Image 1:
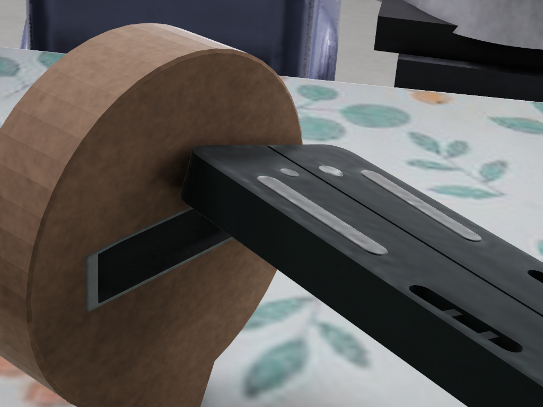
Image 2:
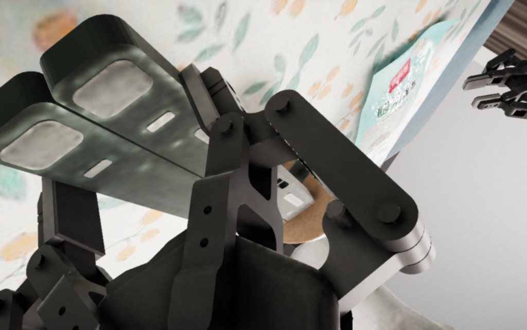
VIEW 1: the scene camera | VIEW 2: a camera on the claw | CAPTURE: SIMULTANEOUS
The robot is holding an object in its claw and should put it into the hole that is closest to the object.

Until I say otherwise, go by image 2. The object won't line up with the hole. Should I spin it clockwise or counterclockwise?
Spin it 13° counterclockwise.

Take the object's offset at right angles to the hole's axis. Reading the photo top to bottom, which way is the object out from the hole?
Toward the bottom

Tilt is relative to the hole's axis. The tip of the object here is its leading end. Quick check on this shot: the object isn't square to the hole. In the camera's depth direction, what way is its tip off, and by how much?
Away from the camera, 4°

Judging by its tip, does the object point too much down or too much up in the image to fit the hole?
down

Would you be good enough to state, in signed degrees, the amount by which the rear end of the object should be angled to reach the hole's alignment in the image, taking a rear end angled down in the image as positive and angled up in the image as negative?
+9°

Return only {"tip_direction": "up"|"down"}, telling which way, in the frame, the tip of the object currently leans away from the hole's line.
{"tip_direction": "down"}

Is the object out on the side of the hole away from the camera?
Yes
